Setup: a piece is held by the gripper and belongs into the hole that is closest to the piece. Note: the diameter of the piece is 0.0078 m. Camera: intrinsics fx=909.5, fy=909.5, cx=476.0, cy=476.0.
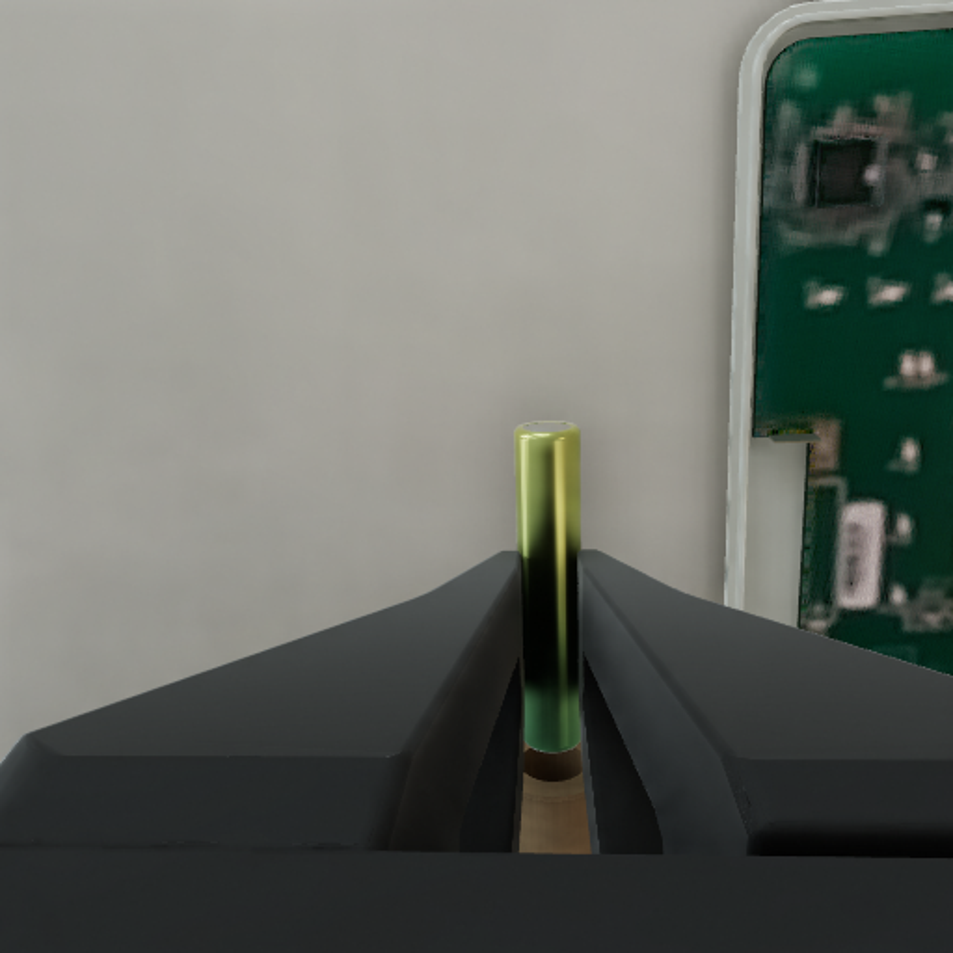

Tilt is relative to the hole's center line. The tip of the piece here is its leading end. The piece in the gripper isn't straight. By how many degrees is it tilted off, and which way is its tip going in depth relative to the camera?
2°, tip toward the camera

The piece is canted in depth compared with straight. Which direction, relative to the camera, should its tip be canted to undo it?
Away from the camera

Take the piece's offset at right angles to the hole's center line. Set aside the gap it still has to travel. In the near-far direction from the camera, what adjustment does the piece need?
Move it farther from the camera.
